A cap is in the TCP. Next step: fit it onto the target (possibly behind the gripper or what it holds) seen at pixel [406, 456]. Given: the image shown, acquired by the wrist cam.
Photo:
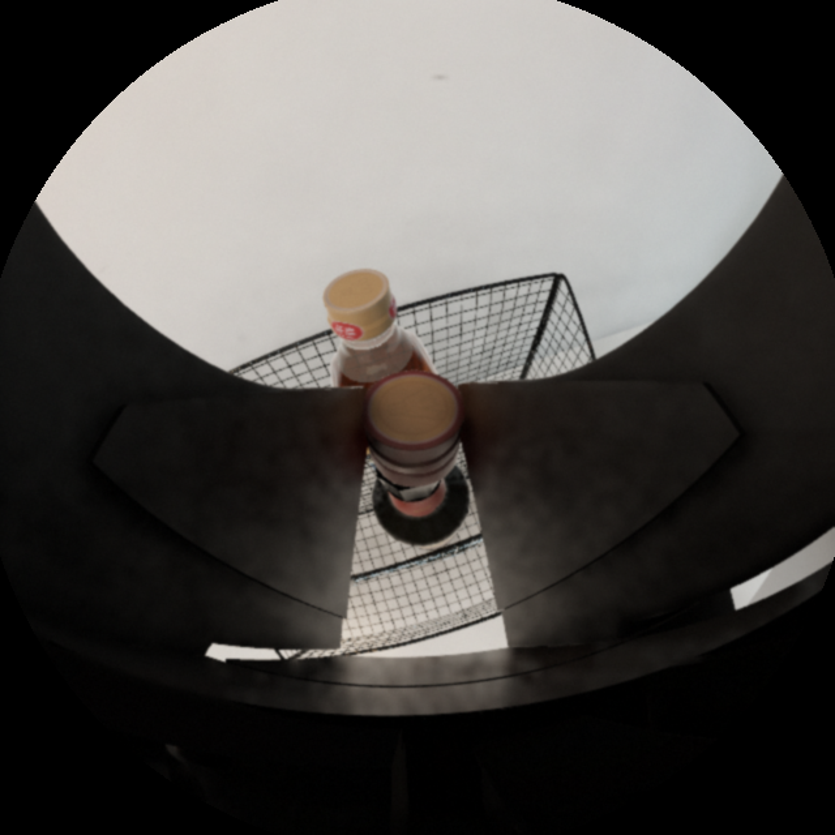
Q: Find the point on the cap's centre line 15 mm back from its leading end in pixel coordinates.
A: x=413, y=424
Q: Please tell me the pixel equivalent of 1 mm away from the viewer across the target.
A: 2.5
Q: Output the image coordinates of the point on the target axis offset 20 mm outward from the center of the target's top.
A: x=399, y=435
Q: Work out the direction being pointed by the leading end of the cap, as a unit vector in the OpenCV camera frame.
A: [0.02, 0.62, 0.78]
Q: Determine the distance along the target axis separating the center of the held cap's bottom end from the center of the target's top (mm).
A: 5
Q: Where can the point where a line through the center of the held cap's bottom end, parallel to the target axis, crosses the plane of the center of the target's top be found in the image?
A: x=415, y=454
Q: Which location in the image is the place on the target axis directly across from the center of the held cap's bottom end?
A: x=405, y=451
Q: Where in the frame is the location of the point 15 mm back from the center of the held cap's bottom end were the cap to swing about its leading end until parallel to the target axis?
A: x=410, y=433
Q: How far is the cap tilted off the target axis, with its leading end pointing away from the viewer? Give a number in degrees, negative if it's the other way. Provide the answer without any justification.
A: -10.6
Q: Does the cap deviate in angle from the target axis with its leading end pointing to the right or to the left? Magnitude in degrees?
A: 6.4° left
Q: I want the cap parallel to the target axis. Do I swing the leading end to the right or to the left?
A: right
